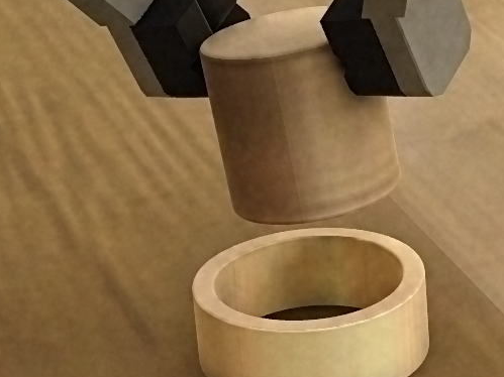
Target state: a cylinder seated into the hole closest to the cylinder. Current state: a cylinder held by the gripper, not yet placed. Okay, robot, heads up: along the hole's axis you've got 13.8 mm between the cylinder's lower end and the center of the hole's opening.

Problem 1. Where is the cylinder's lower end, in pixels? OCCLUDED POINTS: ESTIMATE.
(317, 194)

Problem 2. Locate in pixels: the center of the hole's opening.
(308, 276)

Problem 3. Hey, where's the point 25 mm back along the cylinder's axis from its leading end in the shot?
(289, 53)

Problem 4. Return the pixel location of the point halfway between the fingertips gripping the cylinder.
(311, 80)

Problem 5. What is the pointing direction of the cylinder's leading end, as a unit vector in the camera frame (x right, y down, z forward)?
[0.17, 0.90, 0.40]

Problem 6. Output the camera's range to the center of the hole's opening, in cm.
34.1 cm

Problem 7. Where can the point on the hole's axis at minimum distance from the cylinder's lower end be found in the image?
(302, 203)

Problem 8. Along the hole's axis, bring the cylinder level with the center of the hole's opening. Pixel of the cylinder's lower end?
(323, 267)

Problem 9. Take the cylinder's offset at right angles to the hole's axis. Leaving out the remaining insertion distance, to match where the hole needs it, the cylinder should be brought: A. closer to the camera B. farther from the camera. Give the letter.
A

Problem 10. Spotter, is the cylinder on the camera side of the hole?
No

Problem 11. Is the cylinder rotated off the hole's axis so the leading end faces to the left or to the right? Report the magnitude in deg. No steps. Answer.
Right, 6 degrees

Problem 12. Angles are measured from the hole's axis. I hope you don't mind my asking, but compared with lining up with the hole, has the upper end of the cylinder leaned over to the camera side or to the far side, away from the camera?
Far side

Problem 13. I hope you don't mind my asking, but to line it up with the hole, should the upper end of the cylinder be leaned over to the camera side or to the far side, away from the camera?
Camera side
